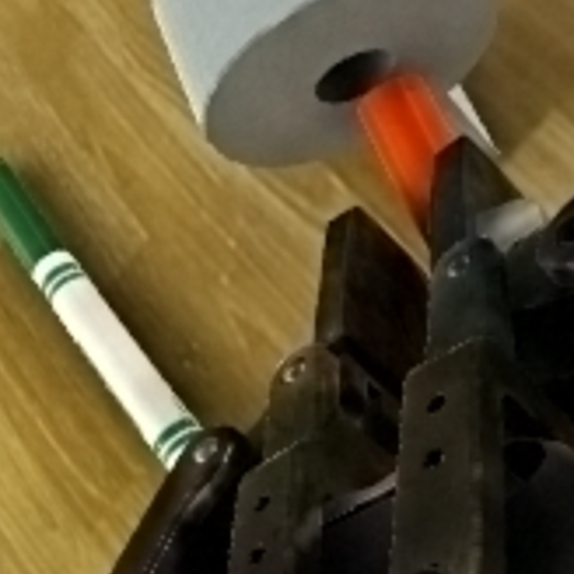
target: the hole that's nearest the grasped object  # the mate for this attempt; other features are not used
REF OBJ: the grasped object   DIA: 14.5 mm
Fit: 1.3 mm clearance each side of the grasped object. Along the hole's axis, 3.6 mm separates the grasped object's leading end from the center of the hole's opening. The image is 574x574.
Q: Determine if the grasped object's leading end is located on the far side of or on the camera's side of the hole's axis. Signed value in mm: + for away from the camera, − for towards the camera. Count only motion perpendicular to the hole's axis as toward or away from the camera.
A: 7
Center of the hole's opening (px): (355, 77)
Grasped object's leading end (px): (389, 94)
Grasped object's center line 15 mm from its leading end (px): (422, 158)
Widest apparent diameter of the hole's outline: 87 px
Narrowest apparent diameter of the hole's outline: 41 px
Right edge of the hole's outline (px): (394, 56)
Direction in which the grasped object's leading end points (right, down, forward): [-0.45, -0.83, 0.34]
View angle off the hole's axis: 62°
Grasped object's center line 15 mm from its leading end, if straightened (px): (422, 156)
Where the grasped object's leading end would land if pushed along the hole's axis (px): (382, 80)
